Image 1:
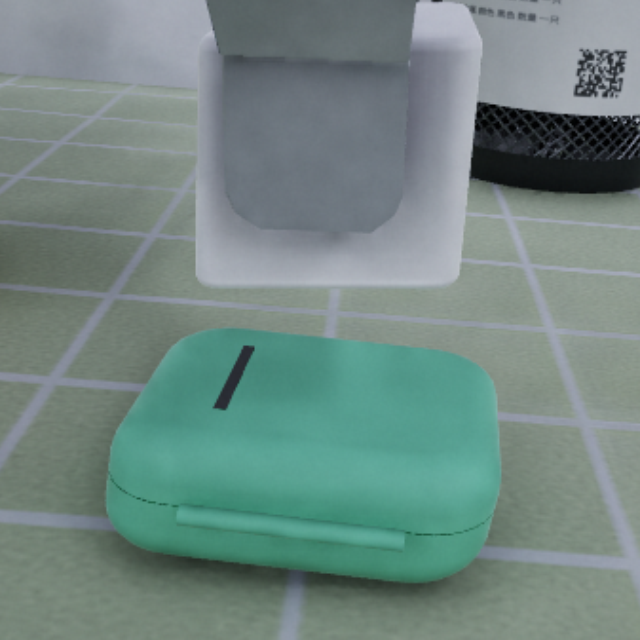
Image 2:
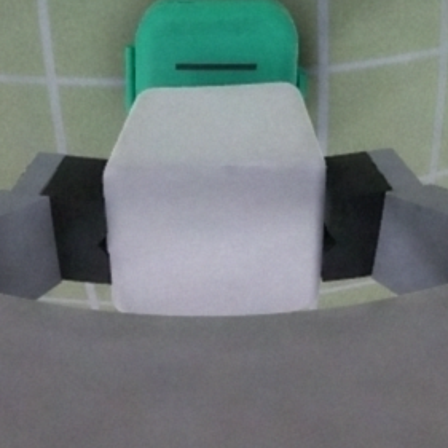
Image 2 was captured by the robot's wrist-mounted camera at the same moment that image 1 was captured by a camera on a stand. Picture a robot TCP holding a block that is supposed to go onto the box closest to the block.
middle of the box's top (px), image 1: (323, 384)
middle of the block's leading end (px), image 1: (334, 245)
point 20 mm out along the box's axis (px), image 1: (333, 251)
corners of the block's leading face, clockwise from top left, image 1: (234, 207), (450, 206), (460, 294), (188, 294)
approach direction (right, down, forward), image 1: [-0.09, 0.96, 0.28]
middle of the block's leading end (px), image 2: (218, 156)
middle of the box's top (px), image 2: (215, 113)
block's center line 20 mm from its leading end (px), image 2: (221, 203)
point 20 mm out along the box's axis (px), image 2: (220, 153)
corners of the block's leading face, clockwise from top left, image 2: (133, 85), (299, 79), (297, 214), (142, 220)
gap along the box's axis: 21 mm
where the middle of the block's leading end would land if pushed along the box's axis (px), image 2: (214, 113)
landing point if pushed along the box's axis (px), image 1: (323, 385)
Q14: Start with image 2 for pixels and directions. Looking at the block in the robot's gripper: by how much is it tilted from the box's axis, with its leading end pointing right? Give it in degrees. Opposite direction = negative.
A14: +1
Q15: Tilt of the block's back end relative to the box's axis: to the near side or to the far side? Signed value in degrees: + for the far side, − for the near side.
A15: -6
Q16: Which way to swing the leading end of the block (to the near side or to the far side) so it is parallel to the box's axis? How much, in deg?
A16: 6° to the near side
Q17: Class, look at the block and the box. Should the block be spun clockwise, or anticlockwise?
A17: clockwise
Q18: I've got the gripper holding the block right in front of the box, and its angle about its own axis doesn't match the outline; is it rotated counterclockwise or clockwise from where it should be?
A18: It's rotated 2° counterclockwise from where it should be.
